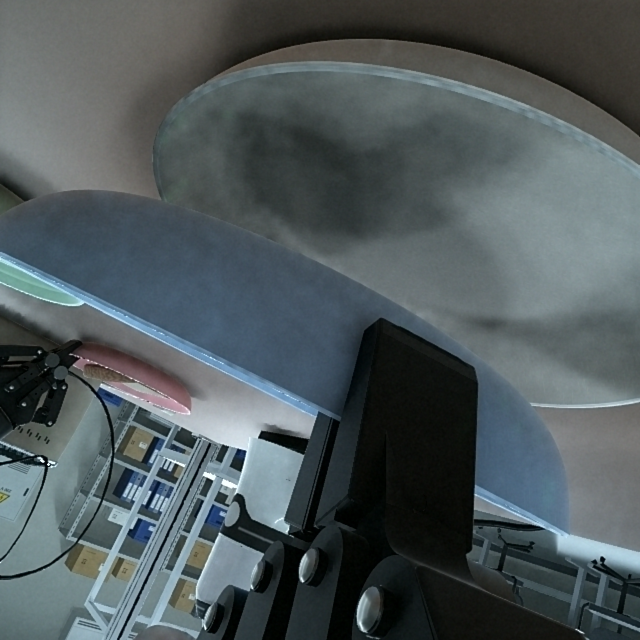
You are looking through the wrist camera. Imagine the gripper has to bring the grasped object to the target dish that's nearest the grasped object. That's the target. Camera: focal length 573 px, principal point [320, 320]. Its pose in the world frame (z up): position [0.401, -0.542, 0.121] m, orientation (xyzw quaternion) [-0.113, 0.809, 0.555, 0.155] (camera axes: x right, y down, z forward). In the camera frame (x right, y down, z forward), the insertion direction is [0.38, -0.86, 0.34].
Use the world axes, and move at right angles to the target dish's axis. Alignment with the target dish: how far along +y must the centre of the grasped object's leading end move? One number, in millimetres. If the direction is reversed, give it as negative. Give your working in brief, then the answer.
Move right ≈ 28.2 mm, along [-1.00, 0.08, 0.00]
Move farther from the camera ≈ 1.6 mm, along [0.08, 1.00, 0.00]
y: 28.2 × 0.08 + 1.6 × 1.0 = 3.9 mm
Final answer: 3.9
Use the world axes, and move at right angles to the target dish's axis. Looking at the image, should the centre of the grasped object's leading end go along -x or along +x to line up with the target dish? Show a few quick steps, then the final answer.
Move right ≈ 28.2 mm, along [-1.00, 0.08, 0.00]
Move farther from the camera ≈ 1.6 mm, along [0.08, 1.00, 0.00]
x: 28.2 × -1.0 + 1.6 × 0.08 = -28.1 mm
Final answer: -x
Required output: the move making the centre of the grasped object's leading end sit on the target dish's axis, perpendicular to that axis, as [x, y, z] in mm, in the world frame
[-28.0, 3.8, 0.0]
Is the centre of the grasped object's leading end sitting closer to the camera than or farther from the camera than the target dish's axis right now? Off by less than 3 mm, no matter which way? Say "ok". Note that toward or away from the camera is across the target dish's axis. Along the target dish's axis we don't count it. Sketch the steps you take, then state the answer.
Leading end at [309, 314], target dish at [405, 290]
Gap along the axis ≈ 23.4 mm
Pushed straight in, it lands at [334, 259]
Its miss has a component of 1.9 px closer to the camera
Scale that way ≈ 1.2 px/mm
Offset = 1.9 / 1.2 = 1.6 mm
Final answer: ok
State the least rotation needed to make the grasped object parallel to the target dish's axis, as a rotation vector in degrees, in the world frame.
[10, -4, 0]
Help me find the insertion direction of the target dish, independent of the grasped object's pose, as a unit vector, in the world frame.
[0.00, 0.00, -1.00]
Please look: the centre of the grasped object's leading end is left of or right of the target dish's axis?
left
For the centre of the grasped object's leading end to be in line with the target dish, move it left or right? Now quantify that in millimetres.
28.2 mm right
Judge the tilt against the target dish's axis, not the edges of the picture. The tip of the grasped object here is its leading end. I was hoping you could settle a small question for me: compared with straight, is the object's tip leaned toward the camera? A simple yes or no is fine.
Yes
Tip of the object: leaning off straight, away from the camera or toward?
Toward
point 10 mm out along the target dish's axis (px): [396, 313]
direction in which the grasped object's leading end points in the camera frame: [0.44, -0.88, 0.16]
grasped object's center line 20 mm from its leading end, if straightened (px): [287, 365]
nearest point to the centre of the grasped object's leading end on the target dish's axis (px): [383, 346]
